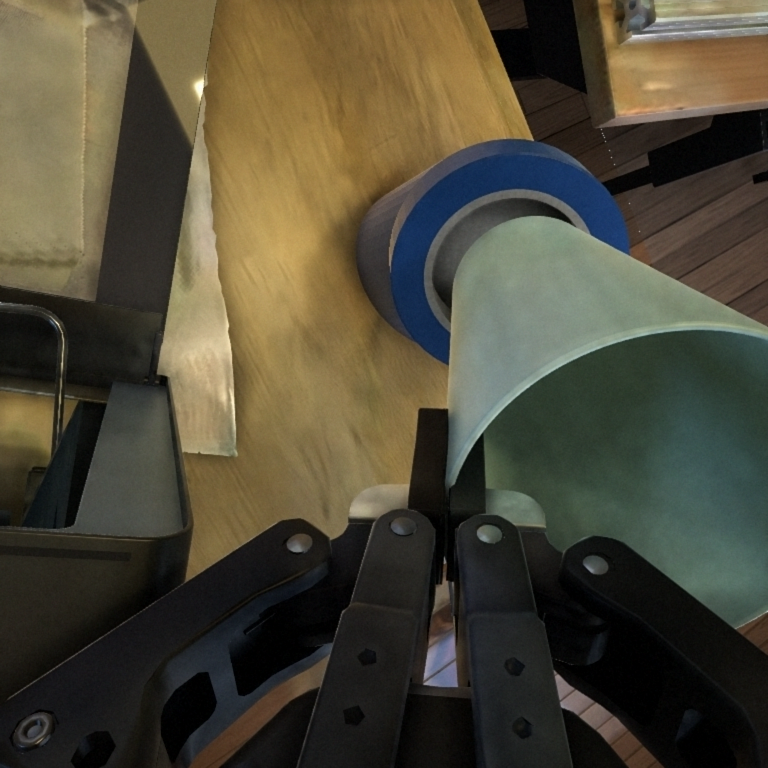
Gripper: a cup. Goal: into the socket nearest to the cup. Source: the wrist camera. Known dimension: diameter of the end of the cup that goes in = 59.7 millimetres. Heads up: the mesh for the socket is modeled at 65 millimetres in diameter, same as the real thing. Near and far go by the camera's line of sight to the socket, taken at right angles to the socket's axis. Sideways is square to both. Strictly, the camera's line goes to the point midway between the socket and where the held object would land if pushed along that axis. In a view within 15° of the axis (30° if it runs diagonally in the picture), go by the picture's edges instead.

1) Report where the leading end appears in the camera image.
(526,288)

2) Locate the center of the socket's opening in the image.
(509,274)

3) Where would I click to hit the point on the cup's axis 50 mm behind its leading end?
(559,348)

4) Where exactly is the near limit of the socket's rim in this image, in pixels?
(478,207)

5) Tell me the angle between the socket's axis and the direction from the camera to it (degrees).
25°

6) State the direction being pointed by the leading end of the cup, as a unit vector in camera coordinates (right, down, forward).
[-0.02, -0.49, 0.87]

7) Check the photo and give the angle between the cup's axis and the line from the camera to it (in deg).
25°

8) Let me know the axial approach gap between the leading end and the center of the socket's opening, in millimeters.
31.9 mm

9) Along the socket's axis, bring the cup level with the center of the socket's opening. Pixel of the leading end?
(511,257)

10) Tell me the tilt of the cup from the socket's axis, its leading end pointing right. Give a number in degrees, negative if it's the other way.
-1

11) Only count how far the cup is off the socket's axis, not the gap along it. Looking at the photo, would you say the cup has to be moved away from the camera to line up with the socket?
Yes

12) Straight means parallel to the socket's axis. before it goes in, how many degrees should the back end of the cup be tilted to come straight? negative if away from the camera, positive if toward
-2°
